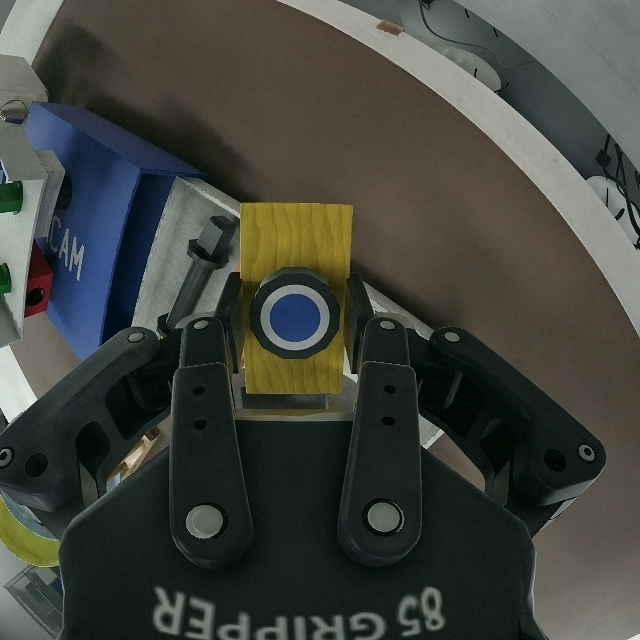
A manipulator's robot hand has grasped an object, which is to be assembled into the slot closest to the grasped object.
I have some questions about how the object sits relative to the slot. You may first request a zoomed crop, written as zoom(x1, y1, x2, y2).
zoom(200, 140, 520, 460)
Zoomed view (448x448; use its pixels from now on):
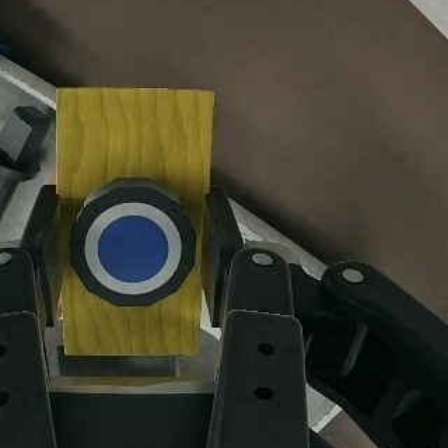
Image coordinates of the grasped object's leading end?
[131, 341]
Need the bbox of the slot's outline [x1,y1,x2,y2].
[45, 345, 180, 376]
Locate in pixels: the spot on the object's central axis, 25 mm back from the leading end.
[131, 267]
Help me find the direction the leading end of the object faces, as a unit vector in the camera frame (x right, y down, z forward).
[-0.03, 0.95, 0.32]
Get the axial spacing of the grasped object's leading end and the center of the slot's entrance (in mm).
6.0
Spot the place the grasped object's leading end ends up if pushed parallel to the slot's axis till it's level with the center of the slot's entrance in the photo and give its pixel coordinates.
[131, 357]
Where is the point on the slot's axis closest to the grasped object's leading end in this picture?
[113, 344]
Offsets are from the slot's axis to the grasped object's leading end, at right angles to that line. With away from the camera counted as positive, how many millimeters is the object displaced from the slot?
1.7 mm
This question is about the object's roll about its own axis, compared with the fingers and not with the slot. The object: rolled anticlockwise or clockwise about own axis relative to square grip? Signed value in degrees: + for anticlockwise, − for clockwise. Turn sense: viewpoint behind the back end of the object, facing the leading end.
1
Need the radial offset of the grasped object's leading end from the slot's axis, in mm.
5.9
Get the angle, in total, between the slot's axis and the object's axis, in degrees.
2
